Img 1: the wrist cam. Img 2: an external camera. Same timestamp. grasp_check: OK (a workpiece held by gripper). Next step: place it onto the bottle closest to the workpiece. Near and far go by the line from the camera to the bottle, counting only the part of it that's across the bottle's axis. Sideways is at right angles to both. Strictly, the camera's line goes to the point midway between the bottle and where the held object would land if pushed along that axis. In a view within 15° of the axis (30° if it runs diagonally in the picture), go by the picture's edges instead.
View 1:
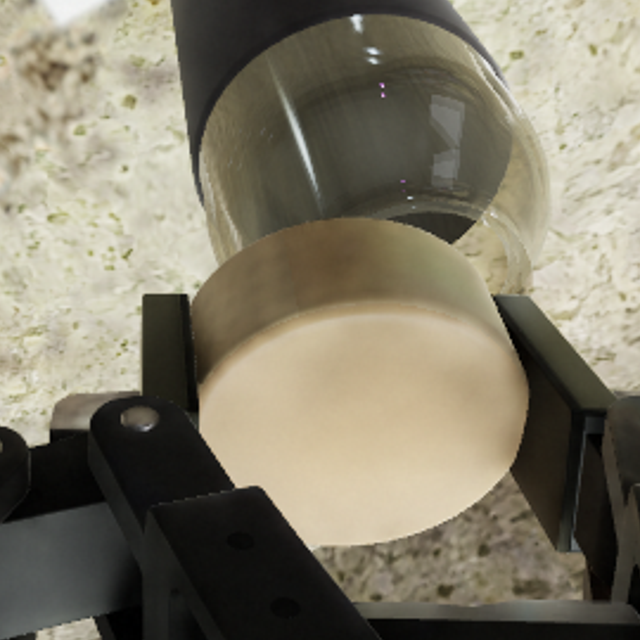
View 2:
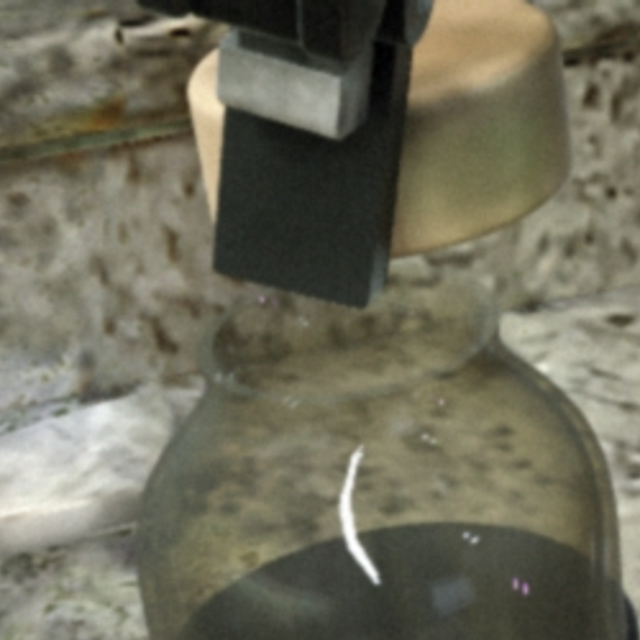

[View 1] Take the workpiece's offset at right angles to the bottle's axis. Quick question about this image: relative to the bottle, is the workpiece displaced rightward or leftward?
It's displaced leftward.

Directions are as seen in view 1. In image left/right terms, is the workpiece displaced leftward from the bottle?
Yes

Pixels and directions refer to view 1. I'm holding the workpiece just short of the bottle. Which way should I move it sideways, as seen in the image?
Right.

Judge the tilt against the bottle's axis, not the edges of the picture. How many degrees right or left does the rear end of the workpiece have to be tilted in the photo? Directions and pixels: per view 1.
2° right.

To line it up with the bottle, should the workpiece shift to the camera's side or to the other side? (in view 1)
the other side

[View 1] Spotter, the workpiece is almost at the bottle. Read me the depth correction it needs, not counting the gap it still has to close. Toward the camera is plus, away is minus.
-8.4 mm
